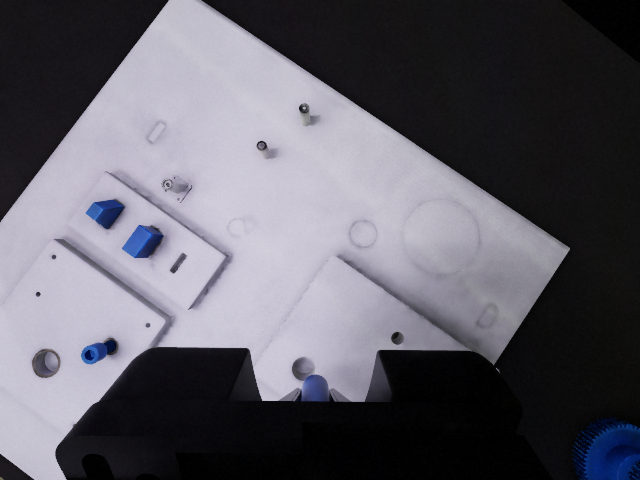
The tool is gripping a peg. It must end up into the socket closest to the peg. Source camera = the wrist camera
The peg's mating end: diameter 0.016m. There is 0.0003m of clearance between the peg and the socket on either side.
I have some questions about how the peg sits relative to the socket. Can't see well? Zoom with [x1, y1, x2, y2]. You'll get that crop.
[270, 310, 380, 420]
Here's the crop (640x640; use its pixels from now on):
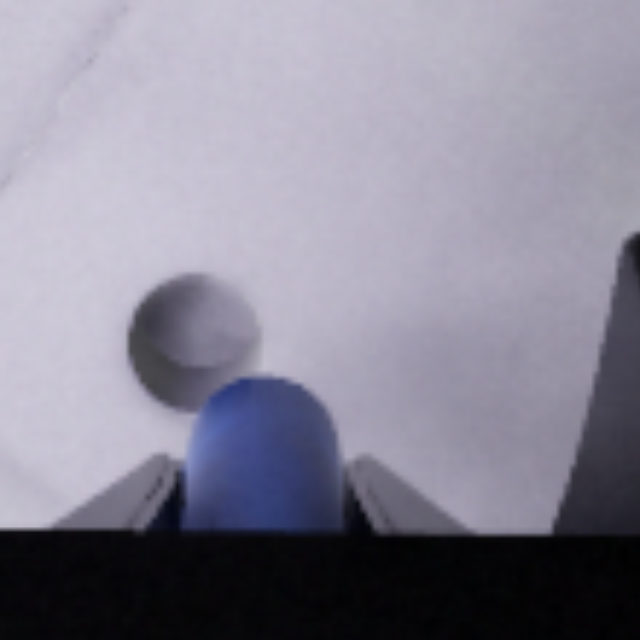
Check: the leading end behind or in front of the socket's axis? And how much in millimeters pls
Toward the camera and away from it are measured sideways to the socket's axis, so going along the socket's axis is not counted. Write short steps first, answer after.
Leading end at [263, 455], socket at [195, 343]
Gap along the axis ≈ 36.2 mm
Pushed straight in, it lands at [269, 318]
Its miss has a component of 32.5 px toward the viewer
Scale that way ≈ 8.14 px/mm
Offset = 32.5 / 8.14 = 4.0 mm
Answer: in front, 4.0 mm
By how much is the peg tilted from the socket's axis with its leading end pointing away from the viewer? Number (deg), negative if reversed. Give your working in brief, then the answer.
If it were straight, the peg would be seen about 25° from end-on
It's seen about 19° from end-on
Its back end leans 25 - 19 = 6° toward the viewer, so its leading end points away from the viewer
Answer: +6
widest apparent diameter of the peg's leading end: 166 px
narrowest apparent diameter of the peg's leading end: 154 px
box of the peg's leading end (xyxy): [186, 372, 340, 538]
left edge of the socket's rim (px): [128, 336]
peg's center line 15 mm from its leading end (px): [261, 514]
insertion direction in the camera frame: [0.00, 0.05, 1.00]
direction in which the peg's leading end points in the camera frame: [-0.01, 0.15, 0.99]
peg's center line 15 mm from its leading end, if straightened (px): [260, 530]
